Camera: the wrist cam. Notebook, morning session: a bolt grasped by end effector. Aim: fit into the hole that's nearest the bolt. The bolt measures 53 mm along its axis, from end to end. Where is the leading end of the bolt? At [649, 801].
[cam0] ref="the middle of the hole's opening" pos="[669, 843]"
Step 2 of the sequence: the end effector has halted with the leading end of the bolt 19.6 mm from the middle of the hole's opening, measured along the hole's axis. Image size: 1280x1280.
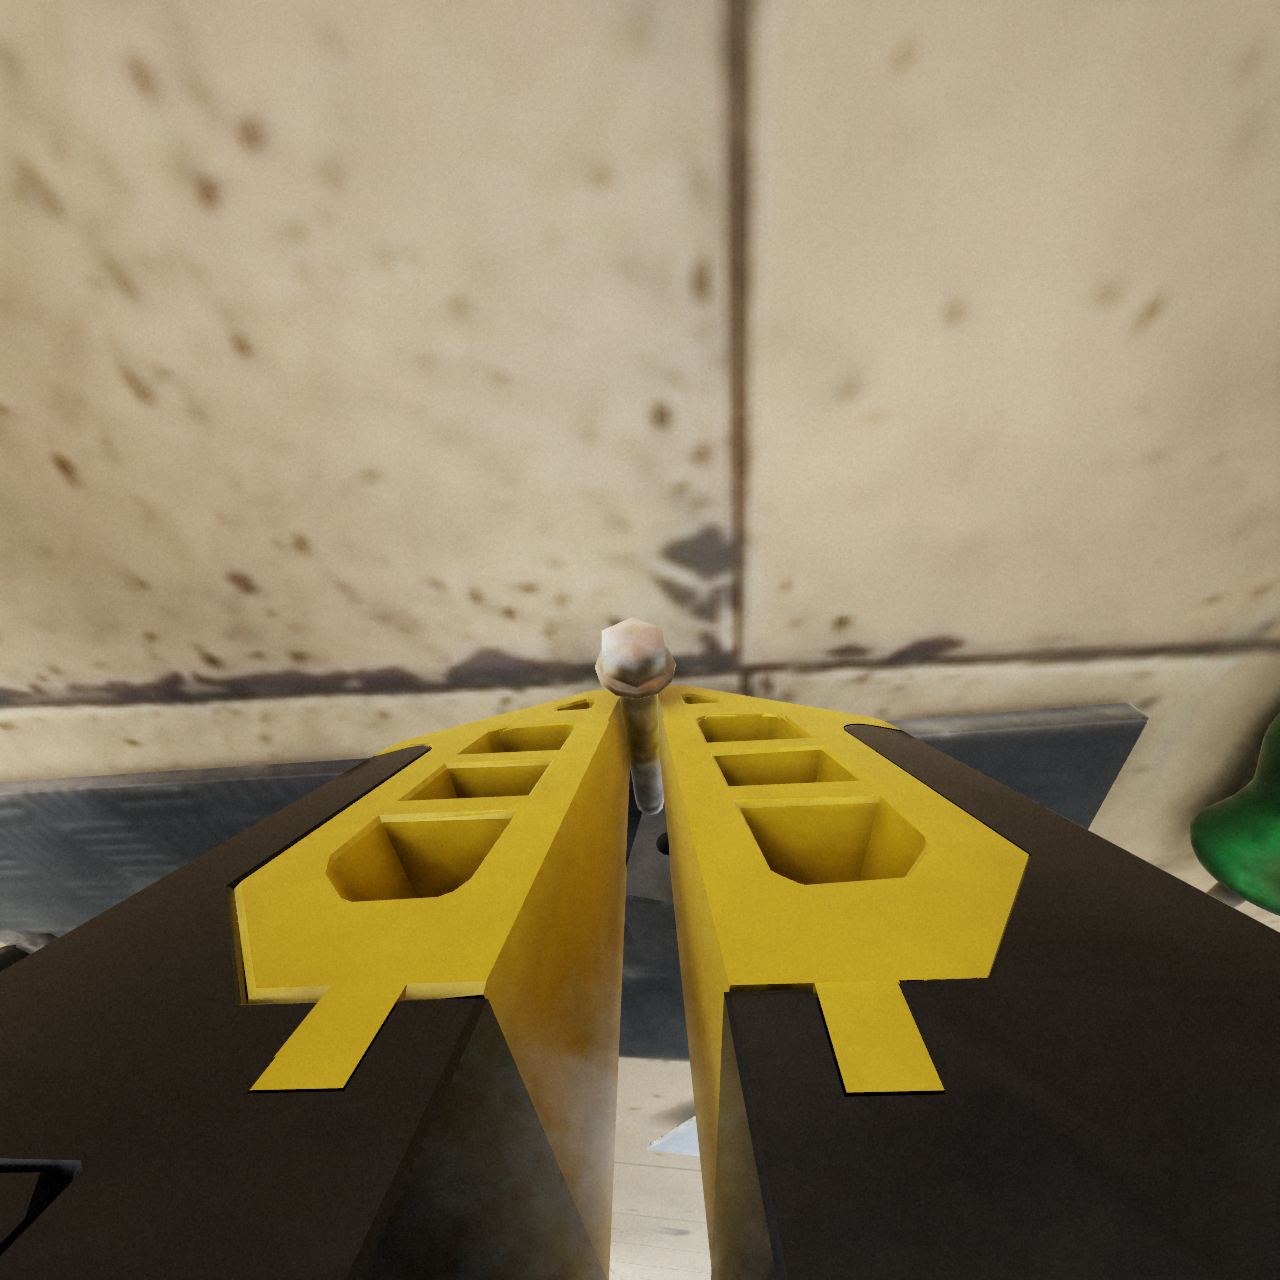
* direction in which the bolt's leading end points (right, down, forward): [0.06, 0.68, 0.73]
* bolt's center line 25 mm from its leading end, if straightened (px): [629, 717]
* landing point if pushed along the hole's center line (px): [662, 854]
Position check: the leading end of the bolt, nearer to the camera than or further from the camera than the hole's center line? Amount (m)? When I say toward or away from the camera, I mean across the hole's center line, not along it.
0.002 m nearer
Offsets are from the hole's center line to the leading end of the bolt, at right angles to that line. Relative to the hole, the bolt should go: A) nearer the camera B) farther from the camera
B
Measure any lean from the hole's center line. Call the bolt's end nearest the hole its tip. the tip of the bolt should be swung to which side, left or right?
right
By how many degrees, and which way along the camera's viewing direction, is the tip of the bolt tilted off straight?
16° away from the camera
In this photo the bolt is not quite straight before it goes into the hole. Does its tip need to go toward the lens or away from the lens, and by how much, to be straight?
Toward the lens, 16°
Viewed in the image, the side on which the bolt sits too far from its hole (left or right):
Left
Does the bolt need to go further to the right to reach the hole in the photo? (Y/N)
Y
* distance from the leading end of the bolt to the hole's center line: 0.003 m
